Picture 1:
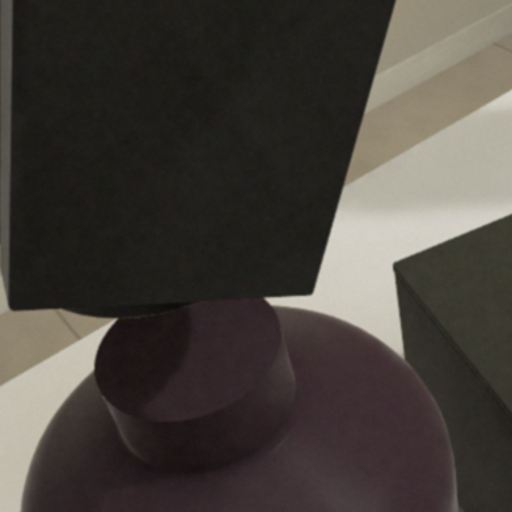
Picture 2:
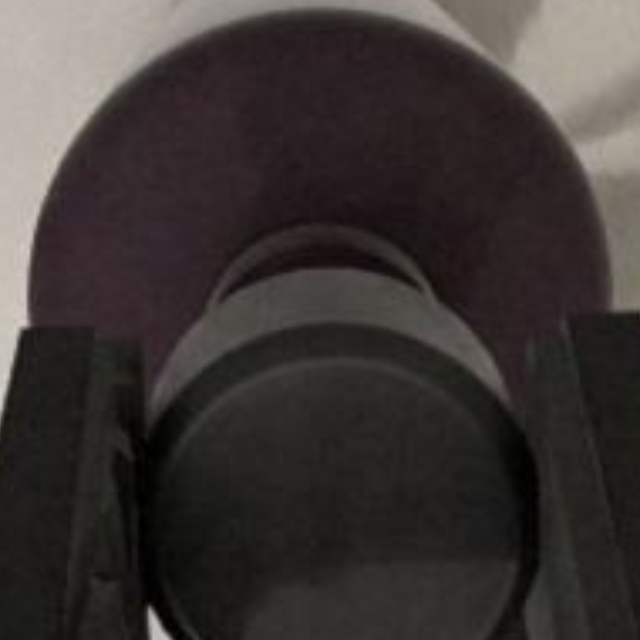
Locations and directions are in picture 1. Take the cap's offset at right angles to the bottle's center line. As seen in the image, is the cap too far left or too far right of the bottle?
Too far right
